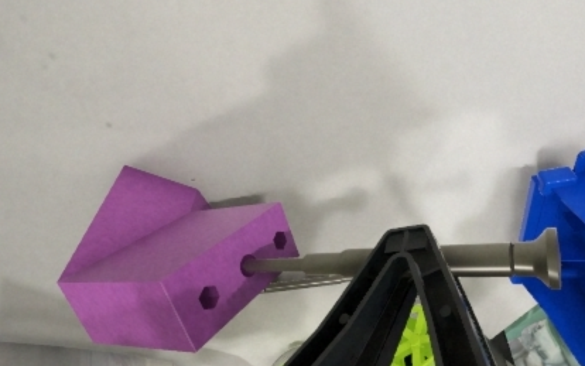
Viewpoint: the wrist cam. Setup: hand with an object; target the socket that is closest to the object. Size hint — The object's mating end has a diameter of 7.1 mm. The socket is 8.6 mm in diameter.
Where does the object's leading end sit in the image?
(242, 265)

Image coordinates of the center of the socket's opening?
(248, 265)

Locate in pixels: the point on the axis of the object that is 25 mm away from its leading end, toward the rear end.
(298, 264)

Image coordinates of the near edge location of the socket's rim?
(240, 266)

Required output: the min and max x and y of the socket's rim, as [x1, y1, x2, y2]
[240, 254, 257, 277]

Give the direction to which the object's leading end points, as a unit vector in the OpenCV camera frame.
[-0.90, 0.08, 0.43]

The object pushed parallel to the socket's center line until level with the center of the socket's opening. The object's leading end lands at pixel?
(238, 265)

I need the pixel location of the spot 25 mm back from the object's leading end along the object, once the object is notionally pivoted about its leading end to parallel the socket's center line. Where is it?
(298, 264)

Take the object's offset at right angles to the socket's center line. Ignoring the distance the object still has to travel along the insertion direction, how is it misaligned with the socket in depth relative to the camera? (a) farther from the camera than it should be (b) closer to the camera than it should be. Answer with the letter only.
b

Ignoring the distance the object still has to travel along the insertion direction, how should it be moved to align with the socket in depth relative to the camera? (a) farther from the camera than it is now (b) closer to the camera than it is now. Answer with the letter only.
a

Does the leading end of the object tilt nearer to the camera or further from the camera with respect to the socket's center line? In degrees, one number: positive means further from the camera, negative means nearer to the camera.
1
